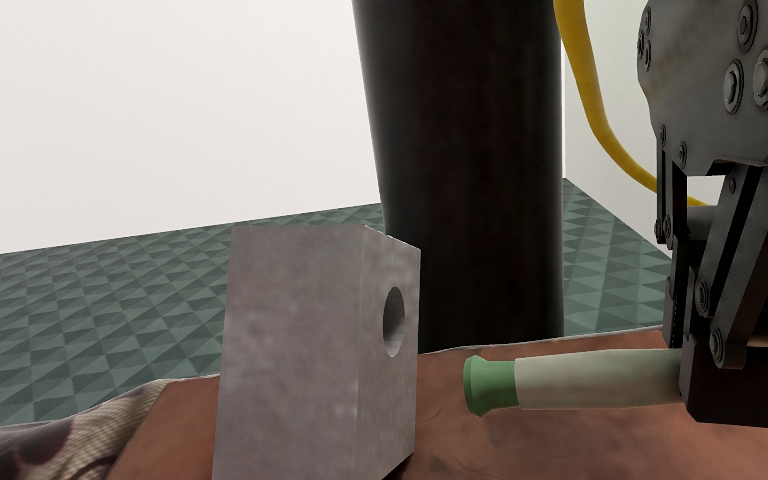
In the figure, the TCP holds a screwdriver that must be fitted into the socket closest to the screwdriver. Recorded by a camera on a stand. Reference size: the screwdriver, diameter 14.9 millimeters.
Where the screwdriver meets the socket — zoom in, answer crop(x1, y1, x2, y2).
crop(280, 100, 660, 480)
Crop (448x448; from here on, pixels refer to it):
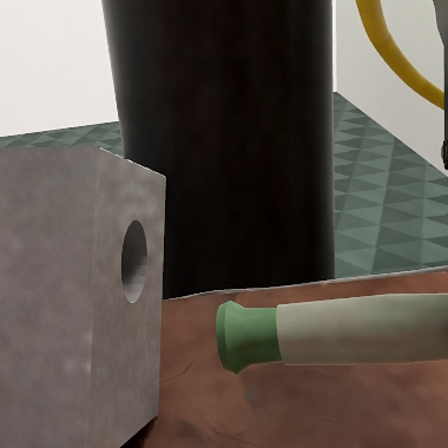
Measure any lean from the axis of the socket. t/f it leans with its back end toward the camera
true
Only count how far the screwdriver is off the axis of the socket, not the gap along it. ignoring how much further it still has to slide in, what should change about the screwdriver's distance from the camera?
make it farther
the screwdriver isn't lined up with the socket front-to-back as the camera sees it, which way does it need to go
back, away from the camera
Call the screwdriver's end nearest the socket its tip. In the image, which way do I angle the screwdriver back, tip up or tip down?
Tip up
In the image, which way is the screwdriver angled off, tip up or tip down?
Tip down
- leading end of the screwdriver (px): [224, 337]
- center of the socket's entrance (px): [134, 261]
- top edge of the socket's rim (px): [137, 220]
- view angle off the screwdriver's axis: 76°
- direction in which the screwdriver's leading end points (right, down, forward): [-0.92, 0.15, 0.37]
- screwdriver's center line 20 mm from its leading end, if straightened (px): [324, 346]
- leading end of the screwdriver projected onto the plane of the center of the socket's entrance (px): [127, 328]
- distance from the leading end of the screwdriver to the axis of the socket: 15.2 mm
